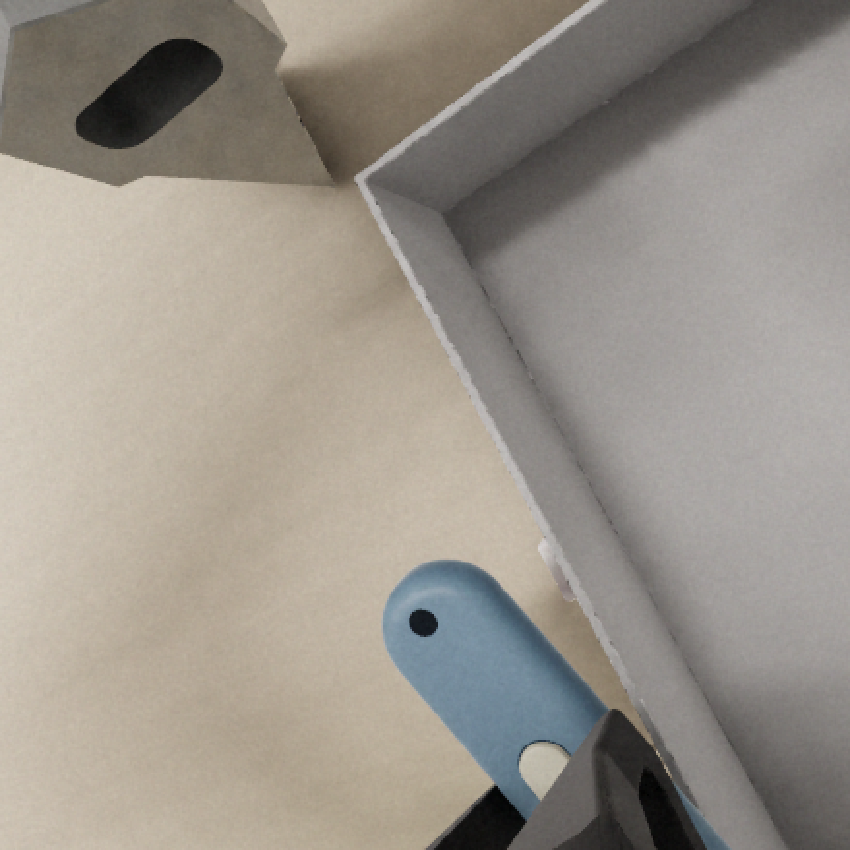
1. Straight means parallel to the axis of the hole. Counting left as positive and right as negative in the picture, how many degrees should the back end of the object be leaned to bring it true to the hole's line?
12°
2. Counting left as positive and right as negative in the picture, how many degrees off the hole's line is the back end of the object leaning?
-12°
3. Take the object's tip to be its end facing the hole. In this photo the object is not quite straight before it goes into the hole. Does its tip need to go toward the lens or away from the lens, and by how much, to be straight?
Away from the lens, 2°
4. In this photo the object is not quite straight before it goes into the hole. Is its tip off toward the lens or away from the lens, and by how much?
Toward the lens, 2°
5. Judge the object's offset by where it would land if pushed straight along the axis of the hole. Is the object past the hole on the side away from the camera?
Yes
